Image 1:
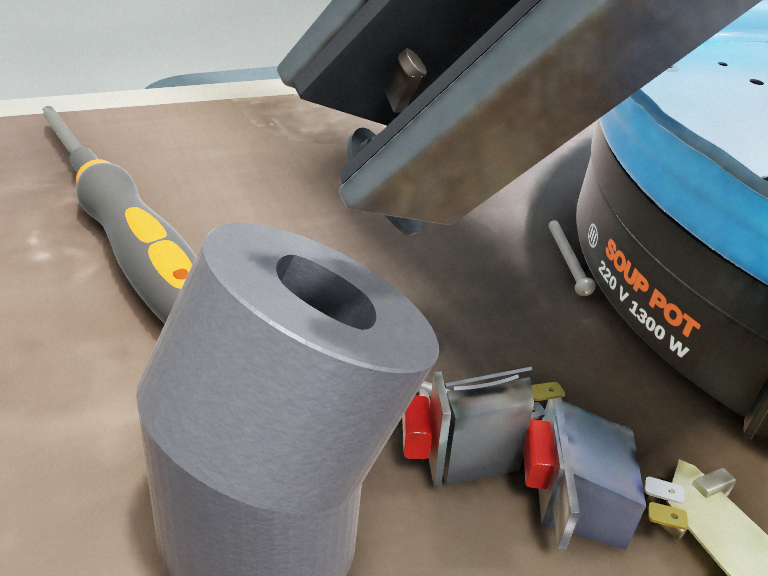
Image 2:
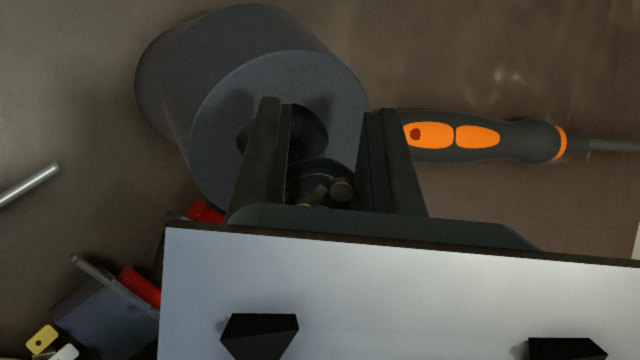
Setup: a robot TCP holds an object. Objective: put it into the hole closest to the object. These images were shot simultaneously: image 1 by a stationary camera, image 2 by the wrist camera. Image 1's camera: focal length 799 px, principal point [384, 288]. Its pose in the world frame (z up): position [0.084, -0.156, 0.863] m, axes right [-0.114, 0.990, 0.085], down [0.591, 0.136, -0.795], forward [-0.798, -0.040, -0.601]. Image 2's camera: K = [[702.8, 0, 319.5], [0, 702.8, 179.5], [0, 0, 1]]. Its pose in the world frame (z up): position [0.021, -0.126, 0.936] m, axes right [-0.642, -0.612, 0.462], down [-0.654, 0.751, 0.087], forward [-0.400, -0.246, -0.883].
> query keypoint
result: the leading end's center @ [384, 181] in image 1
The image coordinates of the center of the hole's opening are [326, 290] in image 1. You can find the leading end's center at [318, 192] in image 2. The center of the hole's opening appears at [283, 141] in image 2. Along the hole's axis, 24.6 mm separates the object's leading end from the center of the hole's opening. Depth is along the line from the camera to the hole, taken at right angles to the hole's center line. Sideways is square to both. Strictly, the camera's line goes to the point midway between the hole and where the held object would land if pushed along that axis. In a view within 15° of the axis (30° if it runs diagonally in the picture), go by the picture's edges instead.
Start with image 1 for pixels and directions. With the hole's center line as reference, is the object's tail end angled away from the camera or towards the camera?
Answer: Towards

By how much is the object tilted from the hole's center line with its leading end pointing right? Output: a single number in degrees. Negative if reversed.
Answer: -23

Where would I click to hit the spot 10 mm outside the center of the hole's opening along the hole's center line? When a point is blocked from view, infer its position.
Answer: [349, 247]

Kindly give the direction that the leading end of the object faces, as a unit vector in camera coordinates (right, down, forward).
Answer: [-0.75, 0.51, 0.43]

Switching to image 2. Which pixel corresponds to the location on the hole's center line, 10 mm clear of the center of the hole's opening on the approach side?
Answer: [297, 160]

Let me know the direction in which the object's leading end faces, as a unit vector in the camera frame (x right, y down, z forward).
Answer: [0.06, -0.61, 0.79]

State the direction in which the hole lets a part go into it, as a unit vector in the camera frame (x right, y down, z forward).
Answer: [-0.37, -0.53, 0.76]

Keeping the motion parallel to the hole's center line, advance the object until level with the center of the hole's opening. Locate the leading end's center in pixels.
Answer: [284, 142]

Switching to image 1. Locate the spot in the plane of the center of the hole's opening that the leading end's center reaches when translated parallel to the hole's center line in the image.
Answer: [327, 289]

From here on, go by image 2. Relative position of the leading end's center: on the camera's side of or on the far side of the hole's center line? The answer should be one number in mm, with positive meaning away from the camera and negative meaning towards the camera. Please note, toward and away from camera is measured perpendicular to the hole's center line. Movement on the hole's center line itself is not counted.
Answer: +0.3
